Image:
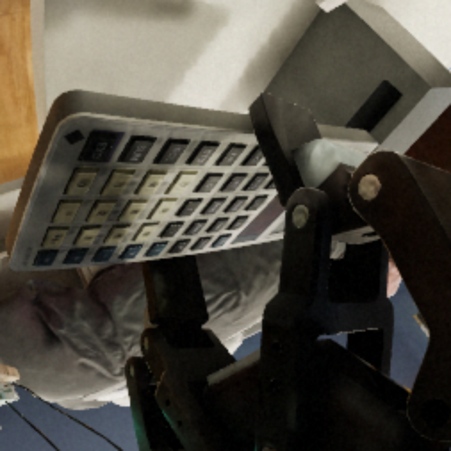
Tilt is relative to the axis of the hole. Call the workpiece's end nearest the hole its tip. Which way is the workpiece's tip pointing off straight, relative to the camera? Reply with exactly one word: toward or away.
away
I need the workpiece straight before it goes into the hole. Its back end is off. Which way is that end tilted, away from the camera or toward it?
Toward the camera.
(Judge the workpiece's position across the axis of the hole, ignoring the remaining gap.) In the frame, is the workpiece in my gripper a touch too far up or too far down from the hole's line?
down
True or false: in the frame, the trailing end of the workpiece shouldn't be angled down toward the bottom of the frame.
False
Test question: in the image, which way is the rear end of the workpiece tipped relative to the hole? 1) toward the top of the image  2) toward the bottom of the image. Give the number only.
1
